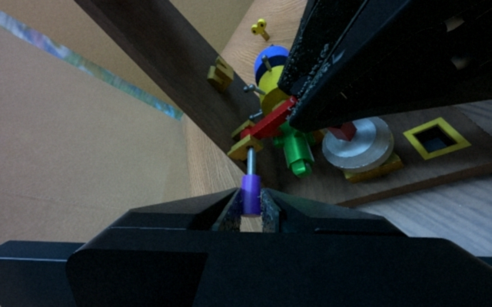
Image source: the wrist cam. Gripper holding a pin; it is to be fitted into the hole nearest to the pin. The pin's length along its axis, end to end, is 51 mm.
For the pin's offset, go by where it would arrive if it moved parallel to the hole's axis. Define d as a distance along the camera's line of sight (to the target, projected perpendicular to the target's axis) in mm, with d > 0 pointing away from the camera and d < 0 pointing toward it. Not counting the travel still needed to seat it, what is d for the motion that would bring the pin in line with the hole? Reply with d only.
2.2

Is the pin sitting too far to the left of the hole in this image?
No

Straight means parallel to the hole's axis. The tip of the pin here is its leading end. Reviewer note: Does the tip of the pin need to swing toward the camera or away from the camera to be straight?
The tip needs to swing 6° away from the camera.

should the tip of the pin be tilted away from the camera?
yes

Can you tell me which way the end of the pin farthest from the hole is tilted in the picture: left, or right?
Left

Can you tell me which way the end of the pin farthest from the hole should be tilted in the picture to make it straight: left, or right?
Right

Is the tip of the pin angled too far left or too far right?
Too far right
